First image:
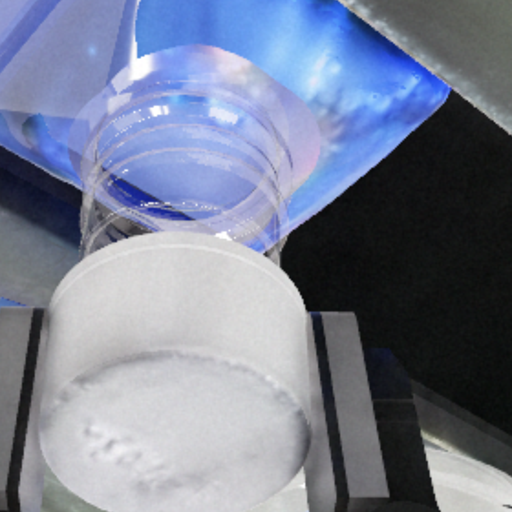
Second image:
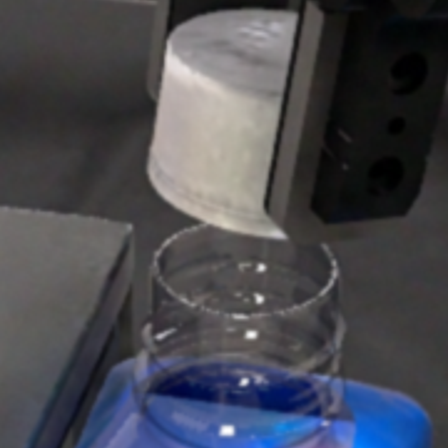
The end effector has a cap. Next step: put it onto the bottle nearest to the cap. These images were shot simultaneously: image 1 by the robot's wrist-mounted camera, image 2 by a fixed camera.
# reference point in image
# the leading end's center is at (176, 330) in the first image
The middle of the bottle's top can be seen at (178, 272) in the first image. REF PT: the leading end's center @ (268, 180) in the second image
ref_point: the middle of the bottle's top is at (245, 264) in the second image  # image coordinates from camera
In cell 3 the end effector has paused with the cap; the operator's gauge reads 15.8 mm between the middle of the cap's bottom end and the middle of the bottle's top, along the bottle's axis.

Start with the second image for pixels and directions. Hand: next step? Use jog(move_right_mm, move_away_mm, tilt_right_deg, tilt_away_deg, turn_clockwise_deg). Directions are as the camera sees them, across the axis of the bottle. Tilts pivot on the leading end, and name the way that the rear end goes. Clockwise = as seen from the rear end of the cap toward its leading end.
jog(-3.5, -1.5, -6, -2, 0)
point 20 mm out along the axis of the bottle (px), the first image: (173, 366)
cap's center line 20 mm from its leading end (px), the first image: (174, 427)
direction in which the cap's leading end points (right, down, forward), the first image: [0.02, -0.69, 0.72]
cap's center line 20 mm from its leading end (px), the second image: (284, 70)
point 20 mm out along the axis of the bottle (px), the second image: (247, 161)
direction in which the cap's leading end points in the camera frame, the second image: [-0.10, 0.86, 0.50]
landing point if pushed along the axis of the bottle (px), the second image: (265, 260)
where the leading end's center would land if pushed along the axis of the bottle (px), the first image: (180, 257)
